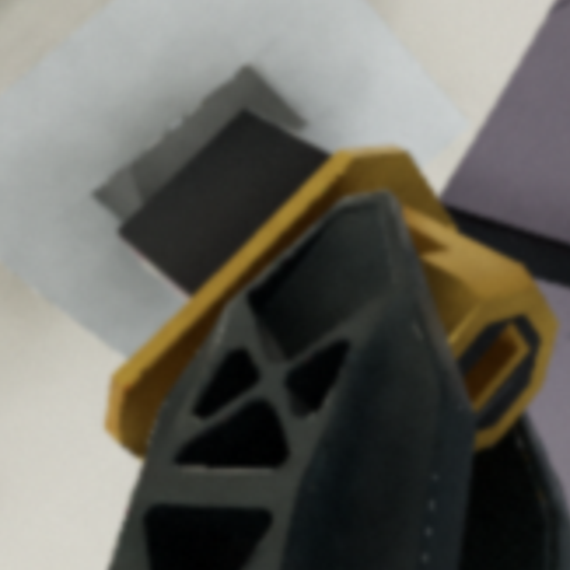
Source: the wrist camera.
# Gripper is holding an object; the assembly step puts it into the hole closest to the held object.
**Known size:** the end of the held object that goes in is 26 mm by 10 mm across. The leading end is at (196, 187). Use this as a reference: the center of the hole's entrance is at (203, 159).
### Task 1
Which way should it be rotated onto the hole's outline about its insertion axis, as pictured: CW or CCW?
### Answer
CCW
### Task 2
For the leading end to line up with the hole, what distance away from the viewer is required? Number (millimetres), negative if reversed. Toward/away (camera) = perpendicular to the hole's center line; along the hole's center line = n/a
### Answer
-0.6
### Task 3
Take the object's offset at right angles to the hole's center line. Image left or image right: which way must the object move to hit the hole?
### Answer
Image right
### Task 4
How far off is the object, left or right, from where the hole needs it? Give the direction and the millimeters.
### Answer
2.6 mm left
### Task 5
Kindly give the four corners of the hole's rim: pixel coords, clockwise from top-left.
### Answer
(93, 194), (252, 61), (309, 121), (157, 248)
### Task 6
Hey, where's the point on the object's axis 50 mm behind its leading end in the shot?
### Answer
(444, 349)
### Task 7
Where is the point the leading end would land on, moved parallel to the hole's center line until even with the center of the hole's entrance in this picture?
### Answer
(188, 169)
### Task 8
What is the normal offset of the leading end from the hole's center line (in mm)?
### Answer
2.7 mm
